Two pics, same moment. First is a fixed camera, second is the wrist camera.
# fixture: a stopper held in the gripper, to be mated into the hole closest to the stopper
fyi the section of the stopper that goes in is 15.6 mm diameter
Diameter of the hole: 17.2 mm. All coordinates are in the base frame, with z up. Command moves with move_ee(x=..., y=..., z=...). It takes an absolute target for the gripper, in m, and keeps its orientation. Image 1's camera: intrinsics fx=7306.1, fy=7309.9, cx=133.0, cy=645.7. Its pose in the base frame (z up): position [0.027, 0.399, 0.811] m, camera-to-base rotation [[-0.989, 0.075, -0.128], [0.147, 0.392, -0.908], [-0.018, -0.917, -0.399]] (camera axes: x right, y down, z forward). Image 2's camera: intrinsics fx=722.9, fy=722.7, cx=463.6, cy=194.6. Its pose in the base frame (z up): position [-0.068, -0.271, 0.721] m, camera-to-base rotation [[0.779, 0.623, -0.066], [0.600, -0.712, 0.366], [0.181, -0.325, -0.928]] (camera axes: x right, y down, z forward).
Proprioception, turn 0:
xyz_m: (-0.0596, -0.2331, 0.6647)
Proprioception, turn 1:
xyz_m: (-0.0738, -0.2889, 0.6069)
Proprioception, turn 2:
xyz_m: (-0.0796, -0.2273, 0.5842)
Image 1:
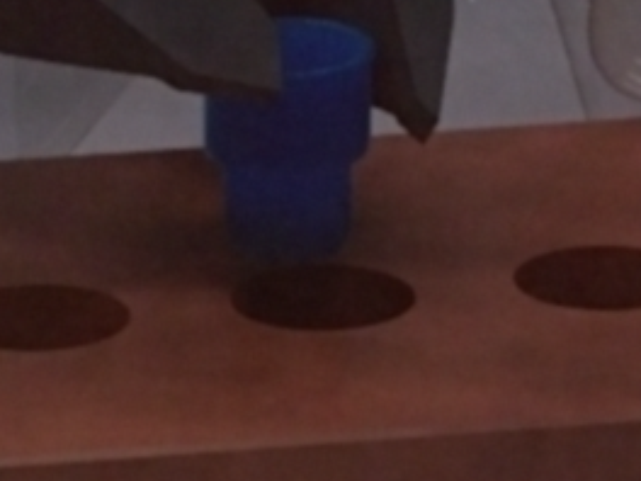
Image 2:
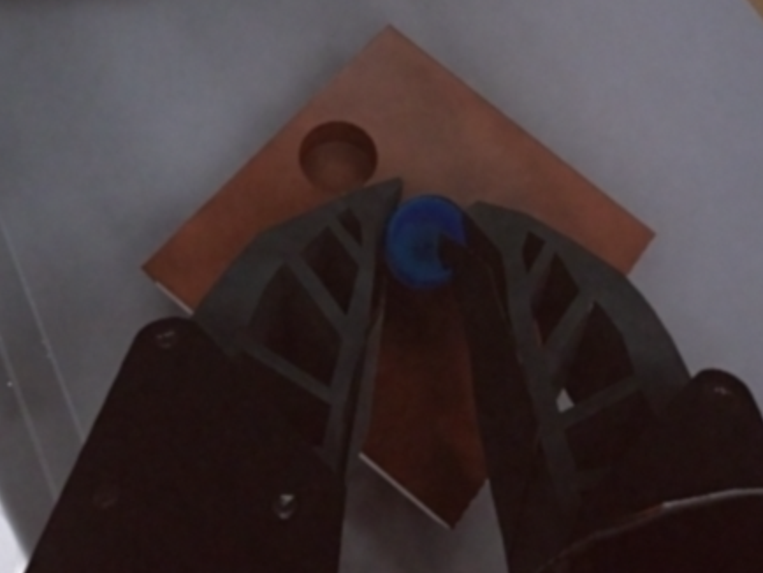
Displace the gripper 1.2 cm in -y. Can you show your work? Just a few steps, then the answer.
Now at (-0.0796, -0.2273, 0.5842)
Move by (0.0000, -0.0120, 0.0000)
x: -0.0796 + 0.0000 = -0.0796
y: -0.2273 - 0.0120 = -0.2393
z: 0.5842 + 0.0000 = 0.5842
Final answer: move_ee(x=-0.0796, y=-0.2393, z=0.5842)
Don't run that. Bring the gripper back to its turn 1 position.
move_ee(x=-0.0738, y=-0.2889, z=0.6069)
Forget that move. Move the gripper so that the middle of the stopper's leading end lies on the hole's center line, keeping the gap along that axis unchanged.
move_ee(x=-0.0815, y=-0.2192, z=0.5842)
